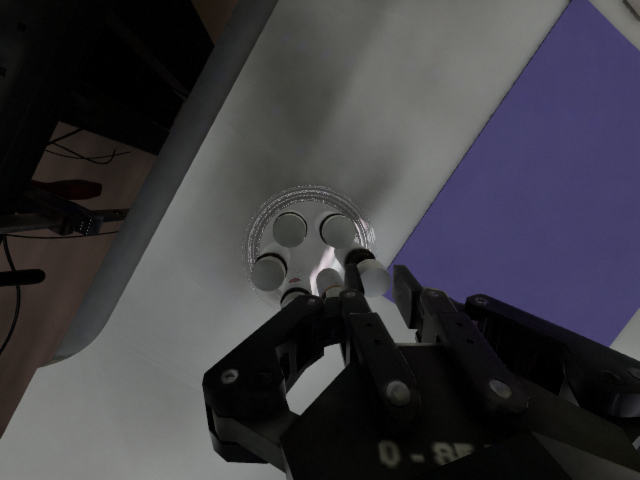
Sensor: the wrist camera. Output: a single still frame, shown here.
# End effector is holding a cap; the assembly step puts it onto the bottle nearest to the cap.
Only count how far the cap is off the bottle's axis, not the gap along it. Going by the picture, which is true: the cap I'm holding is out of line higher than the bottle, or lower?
lower
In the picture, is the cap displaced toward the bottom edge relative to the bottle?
Yes
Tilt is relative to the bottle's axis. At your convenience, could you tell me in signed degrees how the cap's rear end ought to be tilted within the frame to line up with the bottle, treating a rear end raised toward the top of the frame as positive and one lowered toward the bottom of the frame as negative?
+13°
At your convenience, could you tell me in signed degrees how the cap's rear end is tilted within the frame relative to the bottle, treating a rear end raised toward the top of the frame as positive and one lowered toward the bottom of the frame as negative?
-13°
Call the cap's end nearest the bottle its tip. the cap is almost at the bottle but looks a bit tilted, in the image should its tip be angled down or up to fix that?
its tip should be angled down.
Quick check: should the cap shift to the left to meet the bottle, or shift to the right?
It should shift to the left.
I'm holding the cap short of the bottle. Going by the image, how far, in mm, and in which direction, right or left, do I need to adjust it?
1.3 mm, left
